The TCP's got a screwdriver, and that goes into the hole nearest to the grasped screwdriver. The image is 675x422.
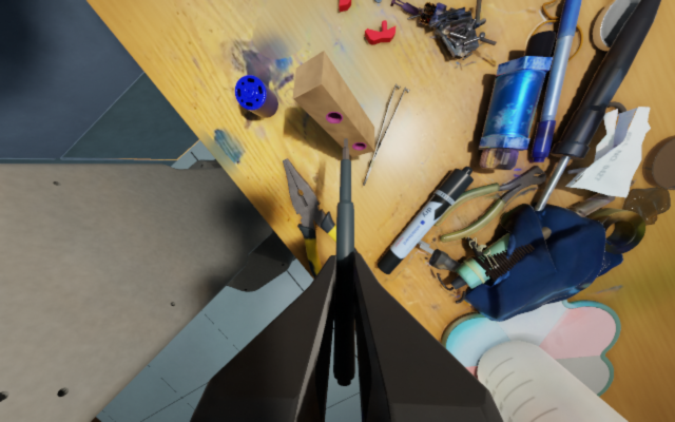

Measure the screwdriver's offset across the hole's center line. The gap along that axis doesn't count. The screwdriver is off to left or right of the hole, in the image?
Right

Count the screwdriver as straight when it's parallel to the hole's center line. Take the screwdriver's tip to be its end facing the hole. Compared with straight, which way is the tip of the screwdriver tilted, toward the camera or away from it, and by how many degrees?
Away from the camera, 2°

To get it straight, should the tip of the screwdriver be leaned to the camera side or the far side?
Lean it 2° to the camera side.

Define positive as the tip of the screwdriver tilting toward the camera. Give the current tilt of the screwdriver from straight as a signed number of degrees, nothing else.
-2

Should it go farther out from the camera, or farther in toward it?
Farther in toward the camera, 5.3 mm.

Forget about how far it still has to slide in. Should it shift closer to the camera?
Yes
